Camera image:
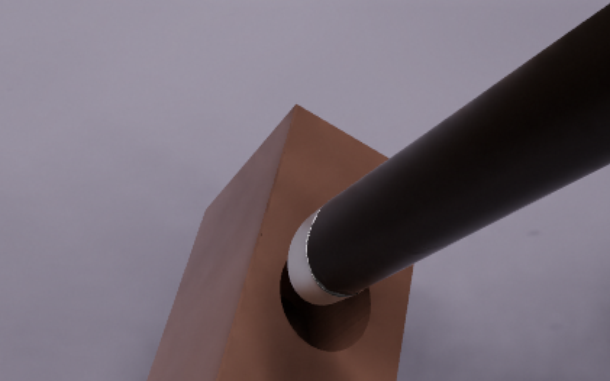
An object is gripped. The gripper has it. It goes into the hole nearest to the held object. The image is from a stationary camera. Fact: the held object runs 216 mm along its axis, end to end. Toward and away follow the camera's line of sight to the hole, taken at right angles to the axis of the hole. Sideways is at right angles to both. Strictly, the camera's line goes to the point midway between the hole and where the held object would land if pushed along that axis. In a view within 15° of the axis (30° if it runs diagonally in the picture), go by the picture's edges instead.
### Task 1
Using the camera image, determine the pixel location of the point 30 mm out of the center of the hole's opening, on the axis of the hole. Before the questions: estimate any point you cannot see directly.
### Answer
(425, 214)
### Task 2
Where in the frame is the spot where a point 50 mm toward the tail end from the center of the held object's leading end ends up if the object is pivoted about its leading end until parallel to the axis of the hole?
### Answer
(520, 84)
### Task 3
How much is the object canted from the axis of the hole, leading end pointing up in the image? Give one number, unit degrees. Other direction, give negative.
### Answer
6
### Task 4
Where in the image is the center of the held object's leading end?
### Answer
(319, 261)
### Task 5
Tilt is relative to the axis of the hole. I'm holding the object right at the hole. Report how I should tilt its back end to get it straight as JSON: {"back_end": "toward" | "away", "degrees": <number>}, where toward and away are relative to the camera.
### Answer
{"back_end": "away", "degrees": 11}
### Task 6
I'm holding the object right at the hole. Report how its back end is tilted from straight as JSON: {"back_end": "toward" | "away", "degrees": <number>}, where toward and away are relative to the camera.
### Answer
{"back_end": "toward", "degrees": 11}
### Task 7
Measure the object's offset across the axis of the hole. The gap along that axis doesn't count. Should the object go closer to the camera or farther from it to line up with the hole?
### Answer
Farther
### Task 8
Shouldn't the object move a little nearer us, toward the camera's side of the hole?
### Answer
No
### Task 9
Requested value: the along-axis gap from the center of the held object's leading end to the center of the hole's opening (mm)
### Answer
11.8 mm
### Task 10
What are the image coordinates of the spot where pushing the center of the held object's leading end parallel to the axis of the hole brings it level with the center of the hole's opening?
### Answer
(285, 291)
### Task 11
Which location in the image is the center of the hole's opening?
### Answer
(326, 294)
